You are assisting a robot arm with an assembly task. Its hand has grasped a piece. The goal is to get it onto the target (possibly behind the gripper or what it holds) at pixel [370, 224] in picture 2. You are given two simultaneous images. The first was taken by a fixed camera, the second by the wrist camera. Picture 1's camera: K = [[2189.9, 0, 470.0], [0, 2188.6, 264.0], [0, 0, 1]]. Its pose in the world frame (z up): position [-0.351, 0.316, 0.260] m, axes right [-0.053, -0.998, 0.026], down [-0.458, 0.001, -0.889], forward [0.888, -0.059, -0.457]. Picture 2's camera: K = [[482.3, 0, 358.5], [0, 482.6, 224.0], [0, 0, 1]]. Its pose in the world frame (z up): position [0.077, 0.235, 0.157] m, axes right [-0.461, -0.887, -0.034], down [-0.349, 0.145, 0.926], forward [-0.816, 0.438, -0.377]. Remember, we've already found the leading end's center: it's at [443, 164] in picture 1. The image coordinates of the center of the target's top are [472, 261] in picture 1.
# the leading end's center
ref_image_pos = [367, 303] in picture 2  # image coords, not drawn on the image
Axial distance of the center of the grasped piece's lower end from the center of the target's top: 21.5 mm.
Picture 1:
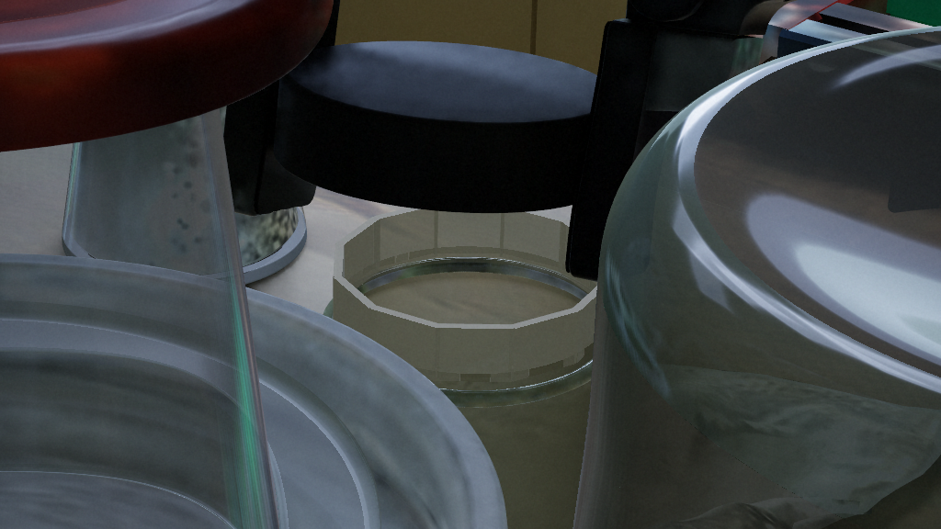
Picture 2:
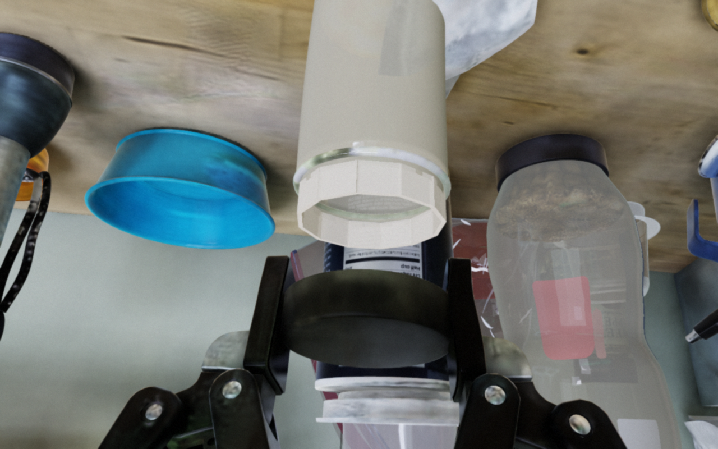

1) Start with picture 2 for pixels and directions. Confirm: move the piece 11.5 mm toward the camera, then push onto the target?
No. Tilt the piece's back end 9° away from the camera, pivoting on its leading end. Then make that move, and guide it straight on.
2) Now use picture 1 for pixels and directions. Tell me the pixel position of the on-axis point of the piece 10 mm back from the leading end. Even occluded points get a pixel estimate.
[449, 100]
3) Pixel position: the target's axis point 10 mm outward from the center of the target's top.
[474, 204]
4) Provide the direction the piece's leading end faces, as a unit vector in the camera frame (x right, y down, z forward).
[-0.09, 0.94, 0.32]
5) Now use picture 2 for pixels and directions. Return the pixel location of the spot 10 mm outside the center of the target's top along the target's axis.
[369, 256]
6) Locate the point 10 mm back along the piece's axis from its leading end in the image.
[366, 335]
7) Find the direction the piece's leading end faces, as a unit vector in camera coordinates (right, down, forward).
[0.03, -0.86, 0.52]
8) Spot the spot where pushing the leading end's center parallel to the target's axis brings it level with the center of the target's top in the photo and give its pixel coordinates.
[369, 237]
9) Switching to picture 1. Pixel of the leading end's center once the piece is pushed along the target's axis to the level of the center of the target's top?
[440, 292]
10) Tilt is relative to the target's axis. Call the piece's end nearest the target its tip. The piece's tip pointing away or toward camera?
toward
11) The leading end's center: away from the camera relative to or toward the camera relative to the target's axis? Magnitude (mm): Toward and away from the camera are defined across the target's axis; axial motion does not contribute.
toward, 10.4 mm
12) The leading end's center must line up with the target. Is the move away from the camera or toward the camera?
away
